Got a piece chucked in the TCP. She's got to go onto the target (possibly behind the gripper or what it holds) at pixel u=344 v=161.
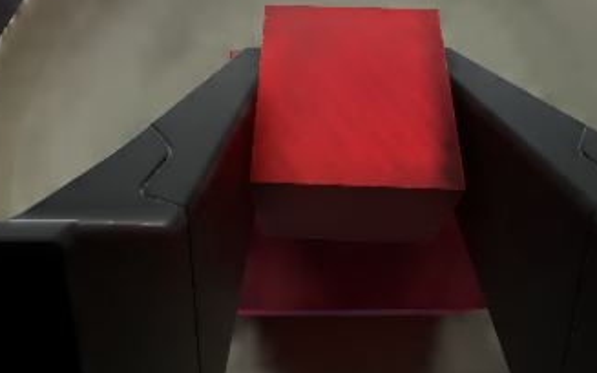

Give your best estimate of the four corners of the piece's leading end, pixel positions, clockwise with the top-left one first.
[272, 85], [413, 89], [429, 245], [261, 238]
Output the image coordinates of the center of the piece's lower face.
[343, 158]
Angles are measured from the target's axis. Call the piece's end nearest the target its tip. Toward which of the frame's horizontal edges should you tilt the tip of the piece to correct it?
Toward the top edge
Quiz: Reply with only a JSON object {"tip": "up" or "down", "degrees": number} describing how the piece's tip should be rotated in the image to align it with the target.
{"tip": "up", "degrees": 7.3}
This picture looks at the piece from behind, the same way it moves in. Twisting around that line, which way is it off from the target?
Clockwise.
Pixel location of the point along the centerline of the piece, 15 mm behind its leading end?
[348, 125]
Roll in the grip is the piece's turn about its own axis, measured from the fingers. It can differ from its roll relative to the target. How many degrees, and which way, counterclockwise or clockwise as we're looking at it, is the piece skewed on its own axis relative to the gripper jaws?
2.1 degrees clockwise
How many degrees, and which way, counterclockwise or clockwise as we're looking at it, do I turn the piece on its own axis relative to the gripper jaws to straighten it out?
2.1 degrees counterclockwise
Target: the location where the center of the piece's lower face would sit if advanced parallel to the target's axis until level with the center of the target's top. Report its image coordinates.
[342, 163]
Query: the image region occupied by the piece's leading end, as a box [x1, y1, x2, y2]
[261, 85, 429, 245]
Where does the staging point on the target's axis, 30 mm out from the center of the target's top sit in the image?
[352, 116]
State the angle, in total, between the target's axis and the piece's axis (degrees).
7.3
